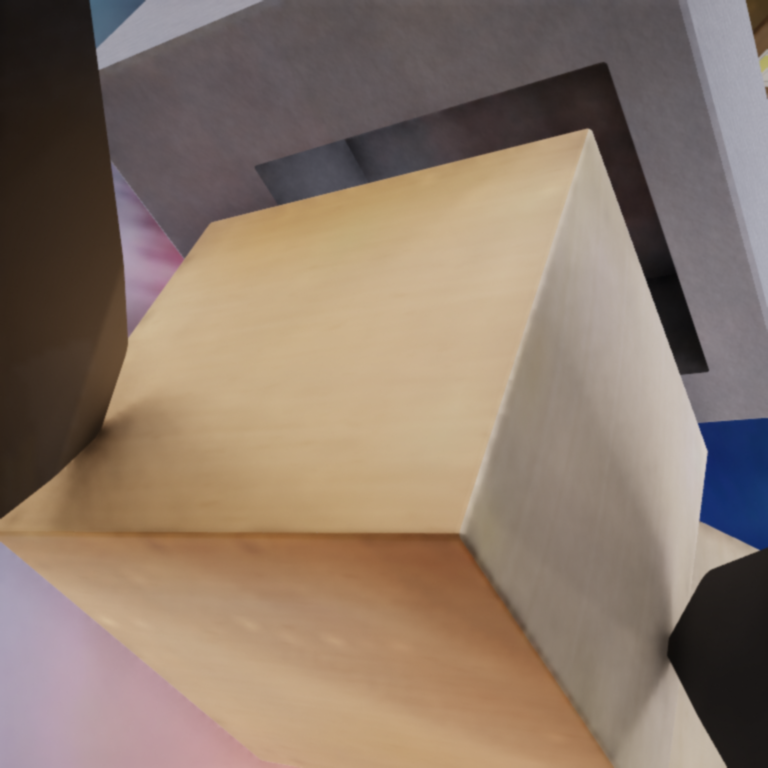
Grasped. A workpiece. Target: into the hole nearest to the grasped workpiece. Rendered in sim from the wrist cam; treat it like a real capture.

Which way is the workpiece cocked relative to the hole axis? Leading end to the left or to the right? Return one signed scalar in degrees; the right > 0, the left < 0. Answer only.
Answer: 1
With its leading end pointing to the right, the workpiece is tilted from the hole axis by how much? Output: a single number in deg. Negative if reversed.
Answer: 1
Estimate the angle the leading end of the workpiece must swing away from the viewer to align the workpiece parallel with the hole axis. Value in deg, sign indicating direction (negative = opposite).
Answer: 1
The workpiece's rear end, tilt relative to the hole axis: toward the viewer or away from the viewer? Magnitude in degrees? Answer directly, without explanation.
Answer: away, 1 degree
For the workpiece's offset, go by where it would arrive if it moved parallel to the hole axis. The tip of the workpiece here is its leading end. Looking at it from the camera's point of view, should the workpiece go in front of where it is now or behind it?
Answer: behind
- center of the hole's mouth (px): (483, 269)
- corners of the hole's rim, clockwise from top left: (253, 166), (606, 60), (709, 371), (405, 403)
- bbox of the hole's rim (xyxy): [253, 60, 709, 403]
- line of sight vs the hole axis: 42 degrees
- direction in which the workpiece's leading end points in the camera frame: [0.32, -0.72, 0.61]
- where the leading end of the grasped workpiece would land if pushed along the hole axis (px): (491, 250)
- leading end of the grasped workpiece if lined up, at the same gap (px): (452, 356)
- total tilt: 1 degree
